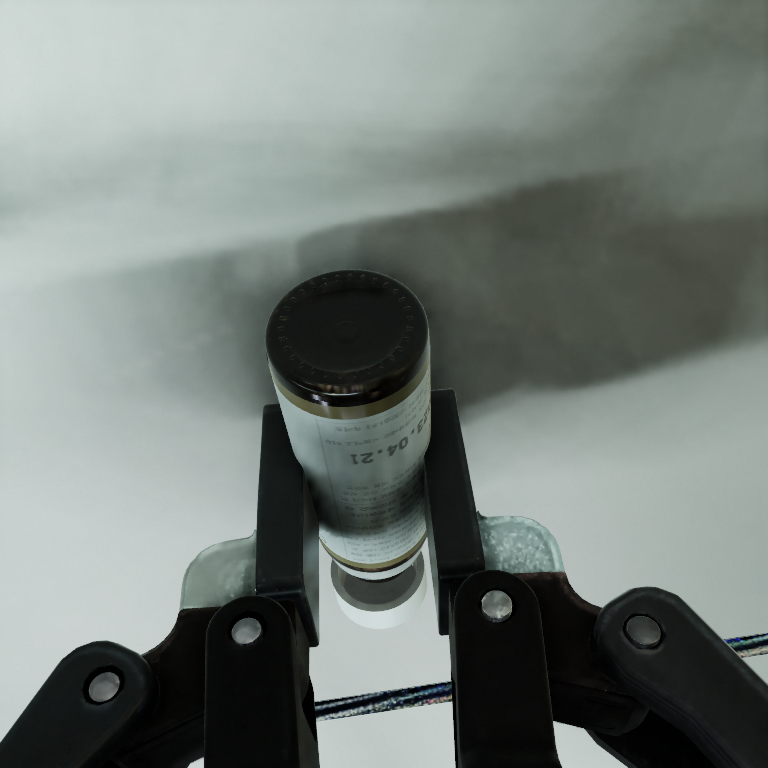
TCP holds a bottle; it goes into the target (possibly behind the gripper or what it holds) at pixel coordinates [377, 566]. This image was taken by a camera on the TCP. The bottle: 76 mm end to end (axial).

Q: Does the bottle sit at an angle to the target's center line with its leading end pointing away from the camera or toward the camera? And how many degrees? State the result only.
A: Away, 5°
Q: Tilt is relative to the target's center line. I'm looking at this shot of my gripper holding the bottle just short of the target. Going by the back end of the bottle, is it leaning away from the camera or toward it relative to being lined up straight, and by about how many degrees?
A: Toward the camera, 5°
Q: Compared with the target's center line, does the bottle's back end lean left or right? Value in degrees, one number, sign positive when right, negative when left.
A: +2
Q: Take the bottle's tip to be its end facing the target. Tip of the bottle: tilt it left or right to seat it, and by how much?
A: Right by 2°
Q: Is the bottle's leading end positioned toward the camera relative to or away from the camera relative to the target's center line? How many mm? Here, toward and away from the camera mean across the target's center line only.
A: Away, 1.5 mm
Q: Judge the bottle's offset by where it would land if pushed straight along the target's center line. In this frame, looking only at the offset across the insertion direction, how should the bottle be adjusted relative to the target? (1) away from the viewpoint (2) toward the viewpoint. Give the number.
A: 2
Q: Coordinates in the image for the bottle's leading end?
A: x=377, y=548
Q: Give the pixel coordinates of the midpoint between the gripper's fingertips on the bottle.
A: x=361, y=429
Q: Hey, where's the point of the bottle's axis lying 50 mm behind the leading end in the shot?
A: x=359, y=425
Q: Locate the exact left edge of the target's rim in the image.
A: x=338, y=575
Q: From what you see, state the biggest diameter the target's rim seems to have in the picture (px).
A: 80 px
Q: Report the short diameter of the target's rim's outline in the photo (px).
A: 71 px
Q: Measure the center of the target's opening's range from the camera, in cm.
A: 17.7 cm
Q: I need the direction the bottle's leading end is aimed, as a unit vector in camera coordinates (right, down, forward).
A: [0.05, 0.59, 0.80]
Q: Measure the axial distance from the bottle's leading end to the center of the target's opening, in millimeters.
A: 5.5 mm
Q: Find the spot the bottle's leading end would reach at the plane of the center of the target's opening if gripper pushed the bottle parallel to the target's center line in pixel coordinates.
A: x=380, y=560
